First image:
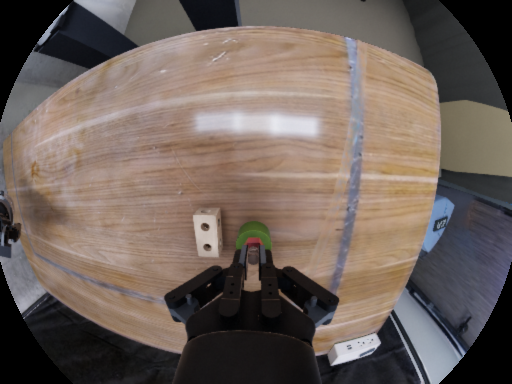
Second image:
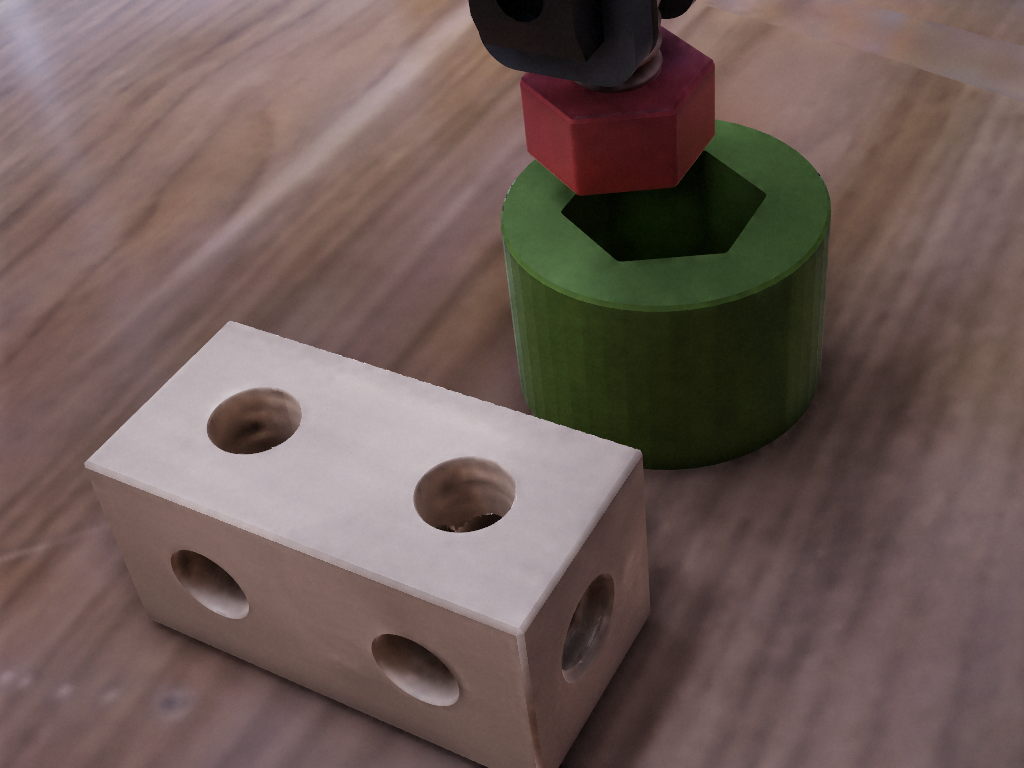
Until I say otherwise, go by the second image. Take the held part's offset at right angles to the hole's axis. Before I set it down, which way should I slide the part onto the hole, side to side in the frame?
Right

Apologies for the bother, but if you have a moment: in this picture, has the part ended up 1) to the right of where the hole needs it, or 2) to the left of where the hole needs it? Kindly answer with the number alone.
2

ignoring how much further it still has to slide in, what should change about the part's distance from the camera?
make it closer

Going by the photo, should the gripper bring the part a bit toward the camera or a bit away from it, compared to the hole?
A bit toward the camera, 3.1 mm.
